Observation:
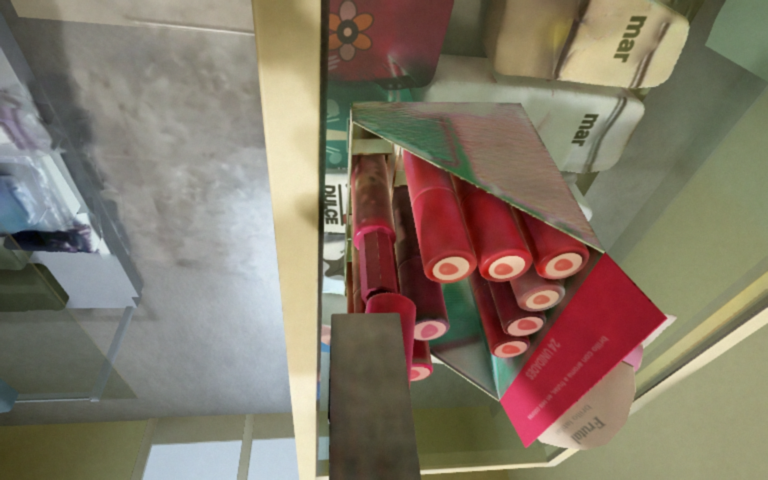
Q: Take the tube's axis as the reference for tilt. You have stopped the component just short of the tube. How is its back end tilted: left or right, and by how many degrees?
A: Left, 12°

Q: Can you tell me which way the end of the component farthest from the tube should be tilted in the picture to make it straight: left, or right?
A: Right

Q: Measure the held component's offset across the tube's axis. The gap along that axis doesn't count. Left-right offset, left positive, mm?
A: -3.6 mm

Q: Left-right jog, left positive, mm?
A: 3.6 mm

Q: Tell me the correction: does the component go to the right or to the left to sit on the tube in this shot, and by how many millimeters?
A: To the left, 3.6 millimeters
